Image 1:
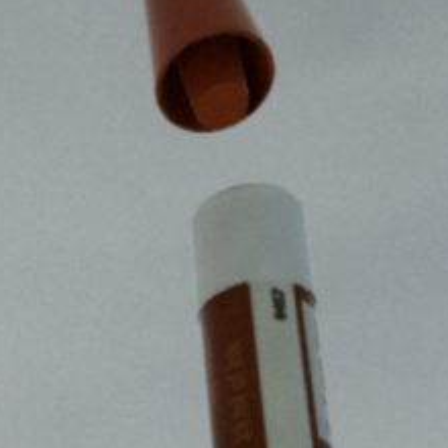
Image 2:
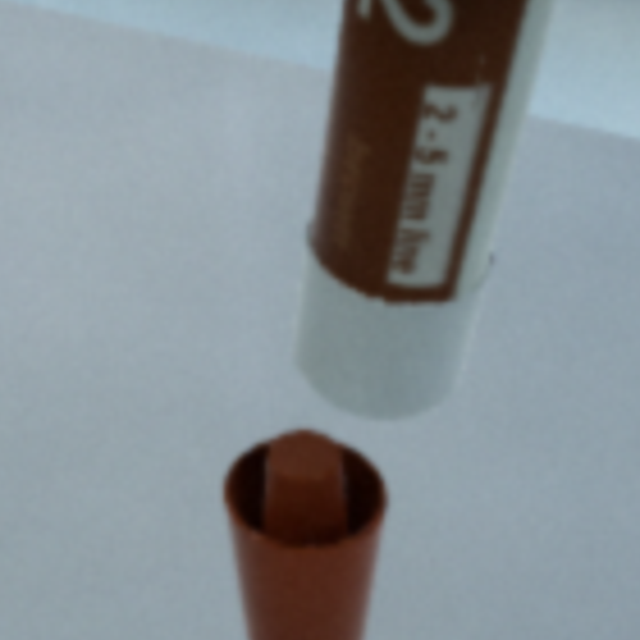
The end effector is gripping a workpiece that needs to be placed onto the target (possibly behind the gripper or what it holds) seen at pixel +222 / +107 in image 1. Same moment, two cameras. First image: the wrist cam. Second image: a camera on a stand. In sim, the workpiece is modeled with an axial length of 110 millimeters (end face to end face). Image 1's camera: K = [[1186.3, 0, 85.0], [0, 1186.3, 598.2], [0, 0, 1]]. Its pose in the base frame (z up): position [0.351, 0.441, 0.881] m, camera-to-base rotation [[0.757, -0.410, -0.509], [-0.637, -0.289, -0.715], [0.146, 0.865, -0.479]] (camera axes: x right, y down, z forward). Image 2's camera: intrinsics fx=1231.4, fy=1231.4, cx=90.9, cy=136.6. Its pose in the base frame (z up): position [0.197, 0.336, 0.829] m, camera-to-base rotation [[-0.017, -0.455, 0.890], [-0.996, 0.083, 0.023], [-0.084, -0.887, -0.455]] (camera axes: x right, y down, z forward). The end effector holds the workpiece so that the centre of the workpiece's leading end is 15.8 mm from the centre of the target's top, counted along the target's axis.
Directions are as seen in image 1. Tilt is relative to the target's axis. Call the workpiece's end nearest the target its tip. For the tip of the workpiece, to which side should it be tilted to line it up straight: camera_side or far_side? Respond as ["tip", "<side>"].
["tip", "far_side"]

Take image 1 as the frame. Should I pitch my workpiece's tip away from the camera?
Yes.

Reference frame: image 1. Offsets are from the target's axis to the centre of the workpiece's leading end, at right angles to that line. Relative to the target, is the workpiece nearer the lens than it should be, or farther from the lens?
Farther

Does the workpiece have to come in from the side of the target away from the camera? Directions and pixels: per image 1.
Yes

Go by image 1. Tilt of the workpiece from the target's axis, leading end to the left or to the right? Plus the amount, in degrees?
Right, 9°

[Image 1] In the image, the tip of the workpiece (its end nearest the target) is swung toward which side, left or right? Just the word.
right
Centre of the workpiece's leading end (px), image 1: (246, 218)
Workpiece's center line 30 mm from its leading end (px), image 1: (265, 391)
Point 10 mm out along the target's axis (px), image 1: (235, 151)
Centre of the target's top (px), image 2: (304, 453)
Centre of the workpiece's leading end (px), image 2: (375, 358)
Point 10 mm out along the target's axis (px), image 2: (304, 383)
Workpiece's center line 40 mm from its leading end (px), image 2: (436, 40)
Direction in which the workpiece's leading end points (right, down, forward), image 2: [0.01, 0.79, 0.61]
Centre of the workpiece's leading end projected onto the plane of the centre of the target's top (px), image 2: (372, 473)
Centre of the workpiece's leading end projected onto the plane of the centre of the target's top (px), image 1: (225, 147)

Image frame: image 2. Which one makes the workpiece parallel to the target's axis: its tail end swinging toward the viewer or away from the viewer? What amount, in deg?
Away, 10°

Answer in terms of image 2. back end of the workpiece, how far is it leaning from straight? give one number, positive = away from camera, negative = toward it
-10°
